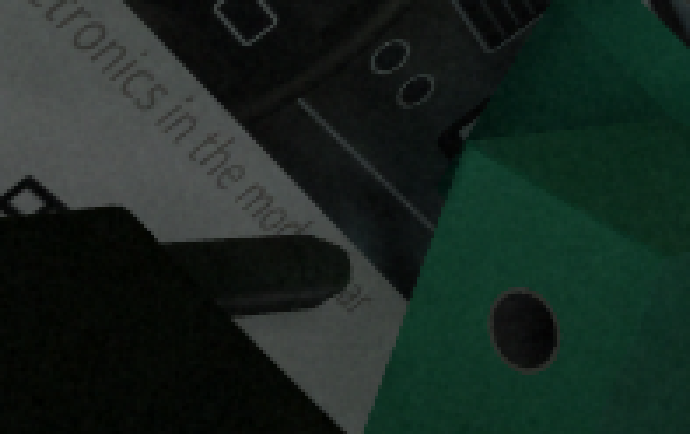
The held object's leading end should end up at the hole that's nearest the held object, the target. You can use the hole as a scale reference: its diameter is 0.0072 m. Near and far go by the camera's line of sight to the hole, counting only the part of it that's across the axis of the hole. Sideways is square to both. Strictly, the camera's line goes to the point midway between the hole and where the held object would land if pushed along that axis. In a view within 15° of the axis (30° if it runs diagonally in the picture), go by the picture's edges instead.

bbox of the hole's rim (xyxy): [492, 292, 556, 368]
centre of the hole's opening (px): (523, 330)
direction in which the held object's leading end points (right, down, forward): [0.70, 0.11, 0.71]
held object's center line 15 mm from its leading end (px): (203, 280)
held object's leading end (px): (333, 268)
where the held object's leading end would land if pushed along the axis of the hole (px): (520, 231)
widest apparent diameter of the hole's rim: 78 px
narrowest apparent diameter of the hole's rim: 62 px
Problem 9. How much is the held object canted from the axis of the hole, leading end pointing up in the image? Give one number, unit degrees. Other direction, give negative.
-4
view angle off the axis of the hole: 34°
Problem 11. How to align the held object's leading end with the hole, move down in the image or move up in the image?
down
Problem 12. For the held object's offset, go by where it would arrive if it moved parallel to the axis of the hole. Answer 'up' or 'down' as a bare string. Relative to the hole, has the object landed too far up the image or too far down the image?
up
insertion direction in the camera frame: [0.66, 0.05, 0.75]
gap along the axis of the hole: 29 mm
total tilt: 4°
